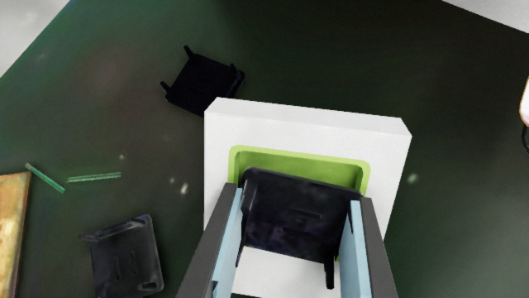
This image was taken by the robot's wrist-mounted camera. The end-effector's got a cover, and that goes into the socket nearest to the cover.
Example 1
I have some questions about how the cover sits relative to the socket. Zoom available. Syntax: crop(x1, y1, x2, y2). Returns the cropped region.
crop(180, 70, 400, 290)
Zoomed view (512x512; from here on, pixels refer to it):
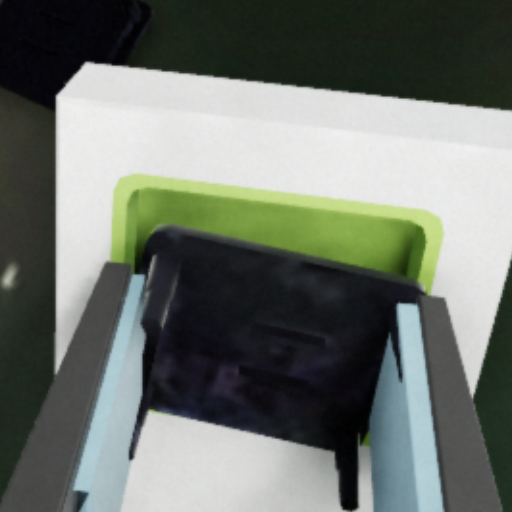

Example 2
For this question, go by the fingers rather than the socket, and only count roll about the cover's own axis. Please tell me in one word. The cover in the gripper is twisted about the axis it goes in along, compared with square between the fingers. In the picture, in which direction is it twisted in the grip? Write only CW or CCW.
CW

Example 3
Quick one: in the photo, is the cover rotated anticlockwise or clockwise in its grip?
It's rotated clockwise in its grip.

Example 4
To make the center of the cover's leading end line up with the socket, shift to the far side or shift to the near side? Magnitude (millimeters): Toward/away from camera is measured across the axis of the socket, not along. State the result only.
Near side, 1 mm

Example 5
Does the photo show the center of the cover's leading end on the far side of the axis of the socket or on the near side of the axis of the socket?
Far side

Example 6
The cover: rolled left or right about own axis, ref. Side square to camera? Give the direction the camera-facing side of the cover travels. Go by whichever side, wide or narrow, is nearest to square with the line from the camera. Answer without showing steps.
Right

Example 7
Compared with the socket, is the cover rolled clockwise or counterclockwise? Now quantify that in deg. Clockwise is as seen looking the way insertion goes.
Clockwise, 8°

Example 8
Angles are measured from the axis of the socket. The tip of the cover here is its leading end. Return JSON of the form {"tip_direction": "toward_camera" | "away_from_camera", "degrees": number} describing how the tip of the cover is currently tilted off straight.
{"tip_direction": "toward_camera", "degrees": 8}

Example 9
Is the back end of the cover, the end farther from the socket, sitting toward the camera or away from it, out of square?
Away from it

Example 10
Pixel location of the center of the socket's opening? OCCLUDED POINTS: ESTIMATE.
(261, 318)

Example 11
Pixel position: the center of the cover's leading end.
(262, 340)

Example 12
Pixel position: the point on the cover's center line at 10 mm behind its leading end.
(259, 384)

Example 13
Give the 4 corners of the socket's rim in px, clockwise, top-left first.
(127, 184), (431, 223), (383, 438), (117, 398)

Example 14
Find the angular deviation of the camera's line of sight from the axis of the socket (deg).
34°

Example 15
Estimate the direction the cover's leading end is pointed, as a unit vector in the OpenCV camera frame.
[0.11, -0.54, 0.84]

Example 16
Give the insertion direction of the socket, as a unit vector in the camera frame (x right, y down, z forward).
[0.13, -0.41, 0.90]

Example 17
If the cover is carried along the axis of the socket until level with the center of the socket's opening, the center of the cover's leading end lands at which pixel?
(264, 322)
